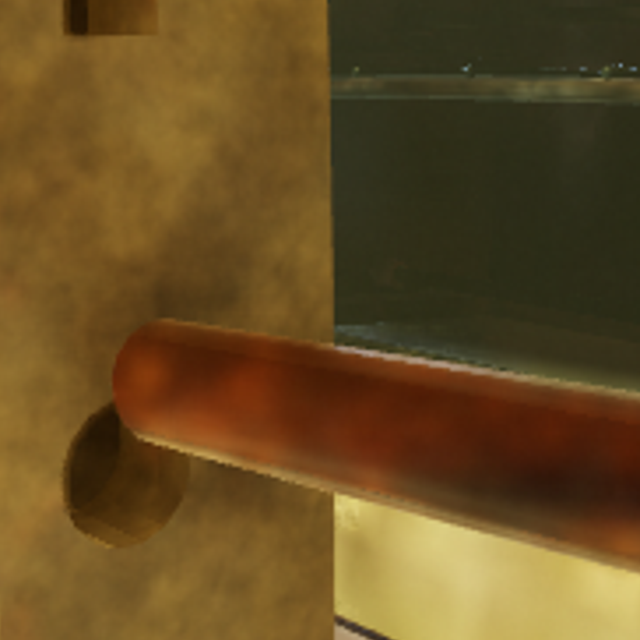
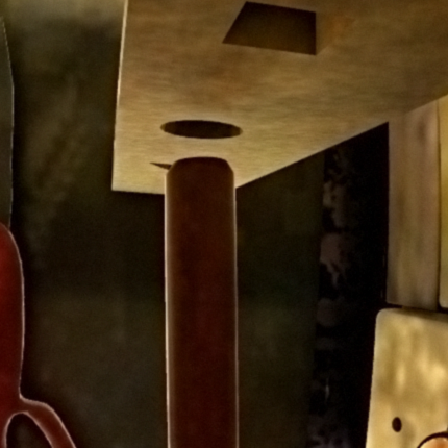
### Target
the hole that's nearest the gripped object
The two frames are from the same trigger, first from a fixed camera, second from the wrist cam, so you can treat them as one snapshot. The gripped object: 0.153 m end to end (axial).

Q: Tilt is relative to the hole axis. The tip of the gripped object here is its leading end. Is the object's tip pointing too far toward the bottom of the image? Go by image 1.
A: Yes
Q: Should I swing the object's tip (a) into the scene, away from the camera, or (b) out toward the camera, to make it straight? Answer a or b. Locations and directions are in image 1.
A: a
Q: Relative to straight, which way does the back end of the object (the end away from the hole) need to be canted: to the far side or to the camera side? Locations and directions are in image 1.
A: Camera side
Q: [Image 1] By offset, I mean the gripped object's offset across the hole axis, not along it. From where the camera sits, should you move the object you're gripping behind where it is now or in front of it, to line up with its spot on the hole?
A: Behind
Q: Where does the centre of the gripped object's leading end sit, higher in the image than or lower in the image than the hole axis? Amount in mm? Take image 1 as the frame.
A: Higher, 8 mm
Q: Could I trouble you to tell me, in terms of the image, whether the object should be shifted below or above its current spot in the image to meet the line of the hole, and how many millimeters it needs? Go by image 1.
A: Below, 8 mm
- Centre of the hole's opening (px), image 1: (127, 473)
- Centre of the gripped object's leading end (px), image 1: (148, 376)
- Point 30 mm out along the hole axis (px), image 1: (373, 575)
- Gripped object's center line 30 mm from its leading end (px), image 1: (447, 437)
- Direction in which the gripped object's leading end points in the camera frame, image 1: [-0.61, -0.10, 0.78]
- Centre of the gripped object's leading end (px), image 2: (200, 161)
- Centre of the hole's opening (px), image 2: (201, 130)
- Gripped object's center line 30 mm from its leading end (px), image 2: (202, 398)
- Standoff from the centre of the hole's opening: 6 mm
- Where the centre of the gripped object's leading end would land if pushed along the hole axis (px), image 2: (202, 114)
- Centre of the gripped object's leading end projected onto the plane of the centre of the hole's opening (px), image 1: (107, 364)
